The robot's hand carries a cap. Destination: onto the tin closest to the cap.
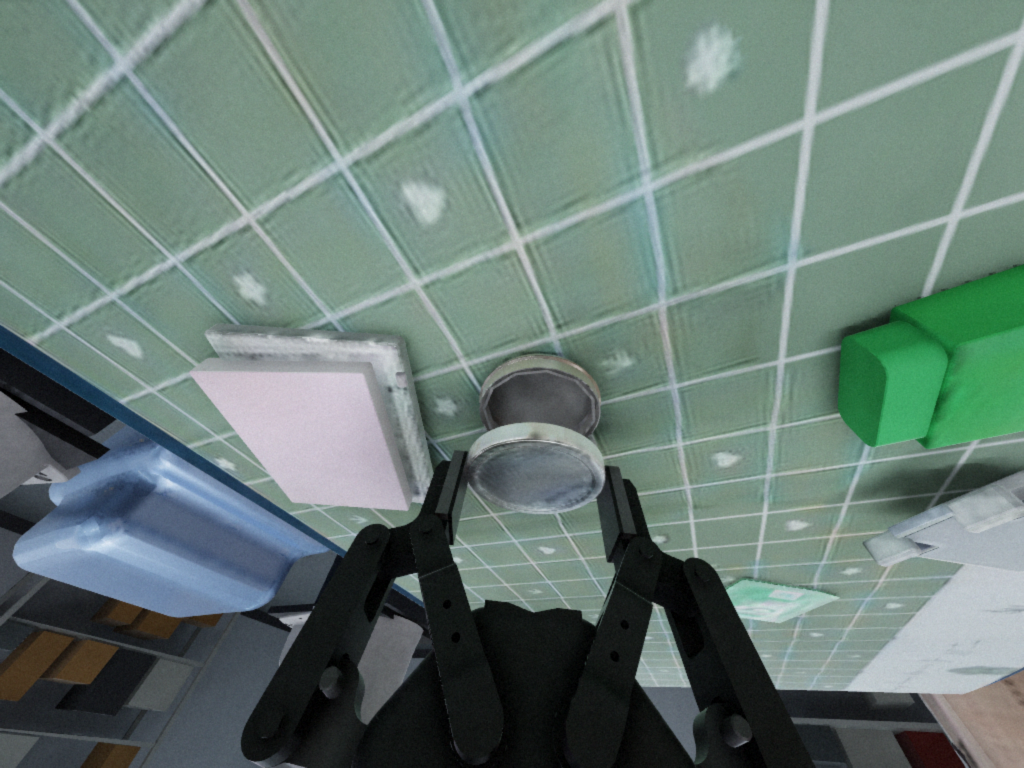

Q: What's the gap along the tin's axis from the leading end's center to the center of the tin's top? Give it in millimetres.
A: 24 mm

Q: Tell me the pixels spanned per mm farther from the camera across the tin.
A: 1.3

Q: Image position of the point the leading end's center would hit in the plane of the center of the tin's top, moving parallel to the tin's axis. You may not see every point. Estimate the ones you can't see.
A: (535, 429)

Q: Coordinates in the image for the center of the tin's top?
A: (538, 415)

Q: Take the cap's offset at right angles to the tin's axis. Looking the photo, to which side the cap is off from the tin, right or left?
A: Left

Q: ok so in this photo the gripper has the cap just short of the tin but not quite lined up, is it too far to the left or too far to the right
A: too far to the left

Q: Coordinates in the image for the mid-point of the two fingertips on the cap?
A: (533, 470)

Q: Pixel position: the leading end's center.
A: (534, 466)

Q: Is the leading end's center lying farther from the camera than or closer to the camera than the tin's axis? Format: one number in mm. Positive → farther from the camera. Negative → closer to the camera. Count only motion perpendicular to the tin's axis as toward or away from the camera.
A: 11

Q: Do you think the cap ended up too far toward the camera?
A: No

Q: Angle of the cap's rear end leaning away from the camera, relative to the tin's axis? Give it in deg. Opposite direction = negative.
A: 3

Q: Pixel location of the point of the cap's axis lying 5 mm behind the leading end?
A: (534, 475)

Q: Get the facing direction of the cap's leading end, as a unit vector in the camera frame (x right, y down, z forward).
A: [0.08, -0.68, 0.73]
